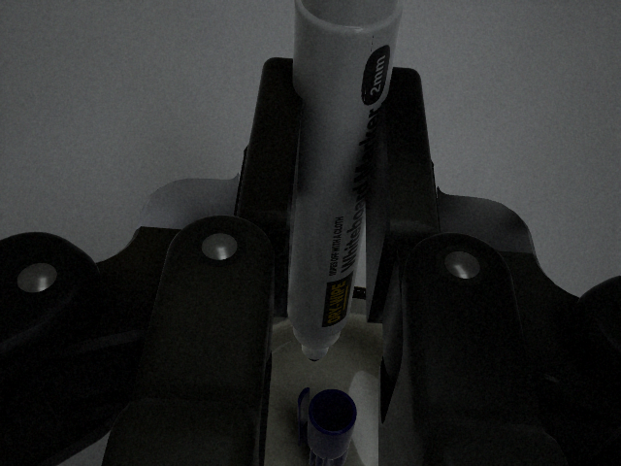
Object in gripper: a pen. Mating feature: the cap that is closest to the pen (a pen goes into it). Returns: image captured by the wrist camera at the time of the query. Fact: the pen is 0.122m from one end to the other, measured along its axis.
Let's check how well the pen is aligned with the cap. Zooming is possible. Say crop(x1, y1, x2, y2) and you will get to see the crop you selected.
crop(190, 276, 380, 466)
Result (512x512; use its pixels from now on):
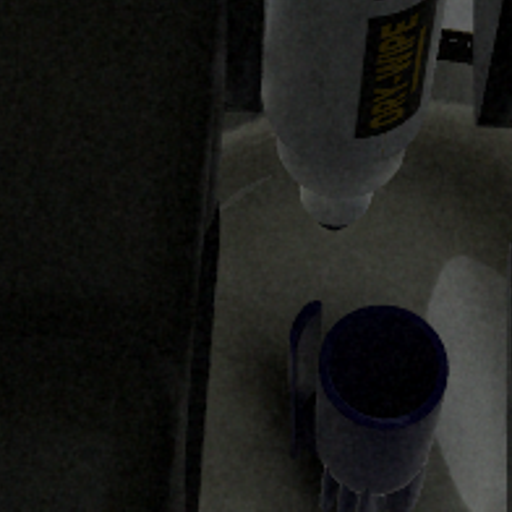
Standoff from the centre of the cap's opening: 33.5 mm
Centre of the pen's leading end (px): (332, 224)
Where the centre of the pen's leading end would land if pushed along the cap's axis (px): (322, 356)
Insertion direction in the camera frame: [-0.03, 0.63, 0.78]

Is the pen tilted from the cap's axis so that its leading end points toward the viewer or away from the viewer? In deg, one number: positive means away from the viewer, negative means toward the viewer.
3

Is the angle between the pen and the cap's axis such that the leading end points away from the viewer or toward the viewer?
Away
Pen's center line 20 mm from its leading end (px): (341, 136)
